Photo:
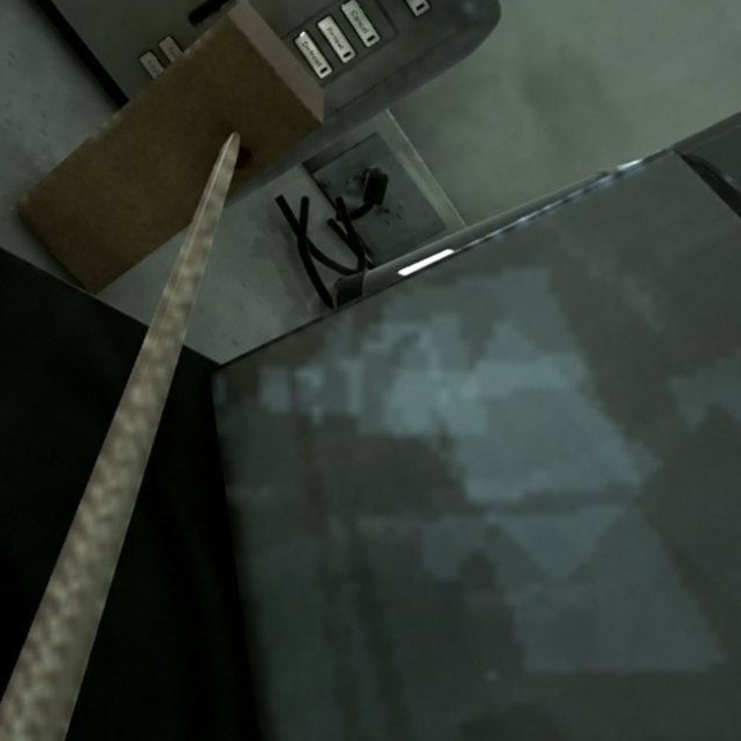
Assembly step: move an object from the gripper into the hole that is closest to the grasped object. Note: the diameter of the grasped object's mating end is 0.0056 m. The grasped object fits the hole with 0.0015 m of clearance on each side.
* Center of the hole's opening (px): [240, 158]
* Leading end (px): [235, 135]
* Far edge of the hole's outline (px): [235, 169]
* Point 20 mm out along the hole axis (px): [231, 181]
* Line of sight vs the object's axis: 20 degrees
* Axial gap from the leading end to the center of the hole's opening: 1.3 mm
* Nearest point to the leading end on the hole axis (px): [239, 159]
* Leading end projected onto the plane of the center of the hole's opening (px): [235, 133]
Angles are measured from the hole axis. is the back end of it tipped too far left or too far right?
right
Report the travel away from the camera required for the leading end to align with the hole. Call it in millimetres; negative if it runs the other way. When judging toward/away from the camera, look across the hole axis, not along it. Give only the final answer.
7.5
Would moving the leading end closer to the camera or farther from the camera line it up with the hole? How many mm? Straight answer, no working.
Farther, 7.5 mm
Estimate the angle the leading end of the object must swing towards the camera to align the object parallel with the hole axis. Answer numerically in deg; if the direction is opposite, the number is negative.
0
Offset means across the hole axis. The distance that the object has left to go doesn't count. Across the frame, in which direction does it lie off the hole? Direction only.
left
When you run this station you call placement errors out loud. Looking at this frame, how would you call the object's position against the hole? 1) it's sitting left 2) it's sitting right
1
